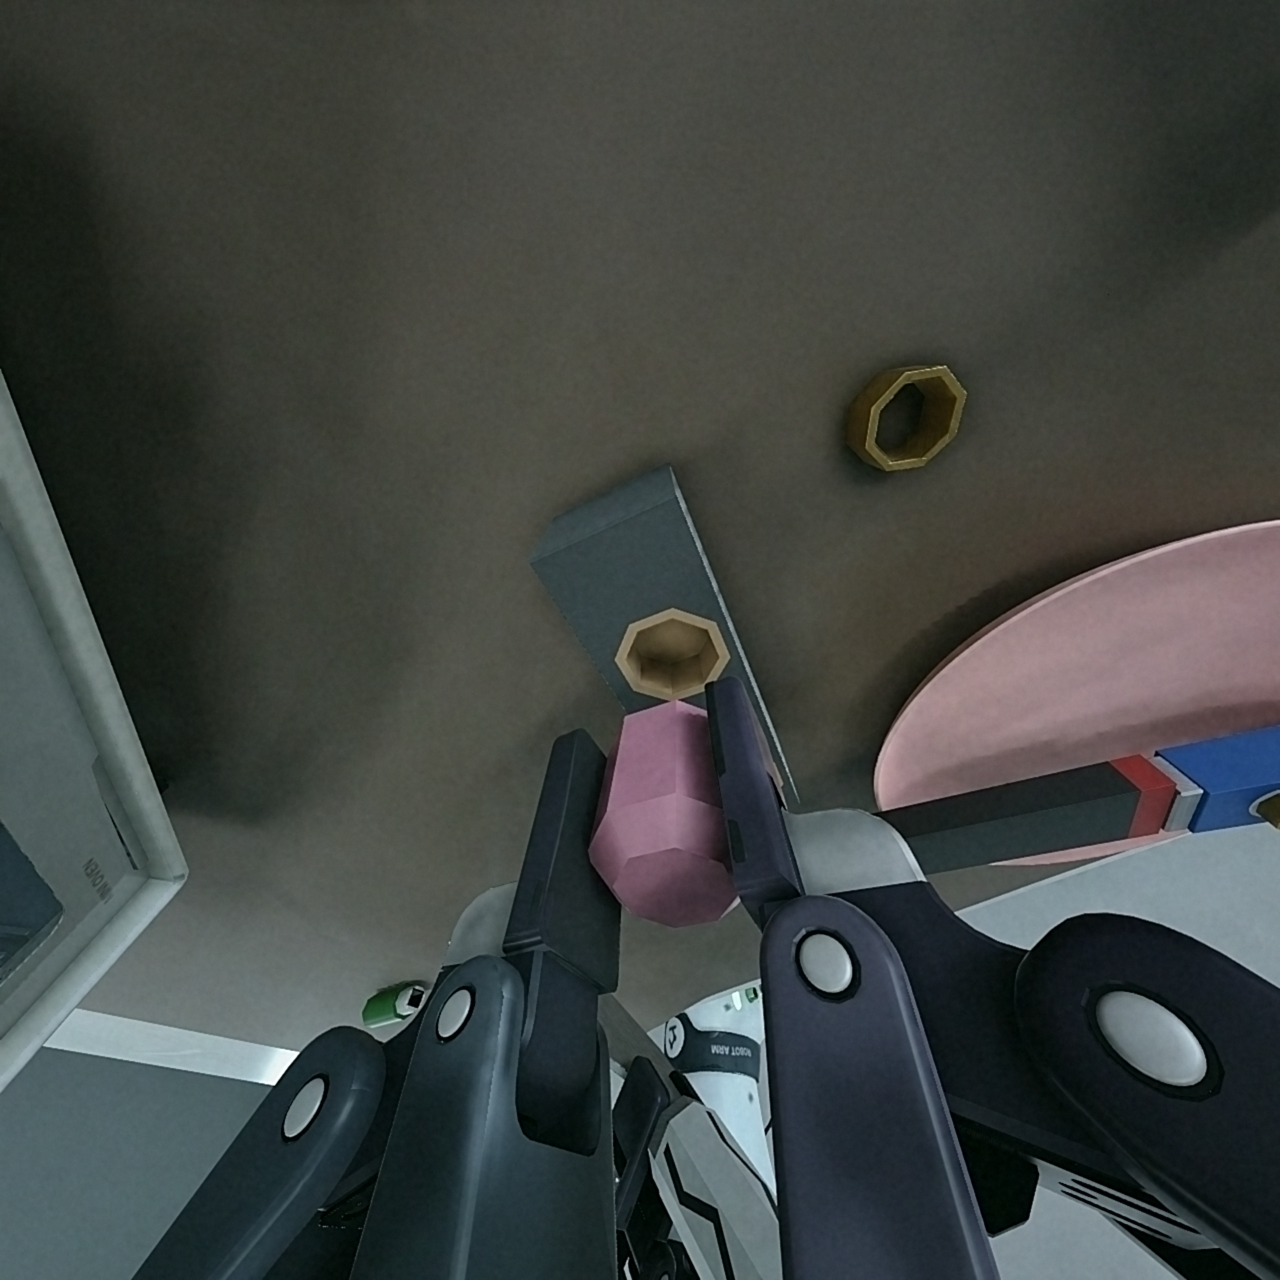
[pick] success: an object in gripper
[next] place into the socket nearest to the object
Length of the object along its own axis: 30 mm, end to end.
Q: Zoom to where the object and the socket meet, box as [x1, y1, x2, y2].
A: [350, 410, 960, 1020]
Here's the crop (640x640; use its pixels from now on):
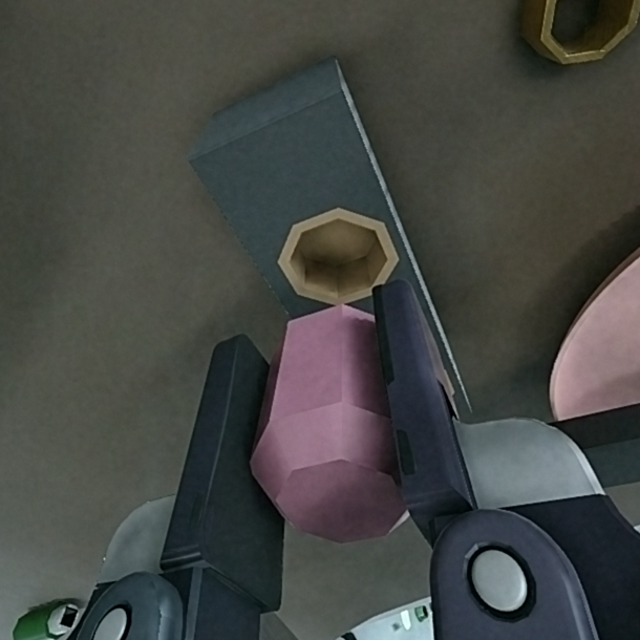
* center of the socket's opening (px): (338, 260)
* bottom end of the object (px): (341, 363)
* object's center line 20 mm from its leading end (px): (341, 445)
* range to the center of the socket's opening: 13.8 cm
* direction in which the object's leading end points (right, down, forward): [0.08, -0.43, 0.90]
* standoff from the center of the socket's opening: 50.2 mm
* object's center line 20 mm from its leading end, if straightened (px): (348, 456)
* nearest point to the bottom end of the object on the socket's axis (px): (349, 394)
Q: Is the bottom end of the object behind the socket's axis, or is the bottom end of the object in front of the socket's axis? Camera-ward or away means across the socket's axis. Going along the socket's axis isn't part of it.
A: in front
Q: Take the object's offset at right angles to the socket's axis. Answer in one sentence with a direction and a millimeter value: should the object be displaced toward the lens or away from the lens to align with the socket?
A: It should be displaced 10.3 mm away from the lens.
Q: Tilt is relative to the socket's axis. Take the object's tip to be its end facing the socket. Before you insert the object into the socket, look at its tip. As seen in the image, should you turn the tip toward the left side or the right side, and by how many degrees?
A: The left side, 3.0 degrees
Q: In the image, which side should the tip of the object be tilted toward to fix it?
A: Left
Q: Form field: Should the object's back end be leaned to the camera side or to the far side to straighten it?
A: The back end should be leaned 8.5° to the far side.
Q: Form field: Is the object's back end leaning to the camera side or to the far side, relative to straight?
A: The back end leans 8.5° to the camera side.
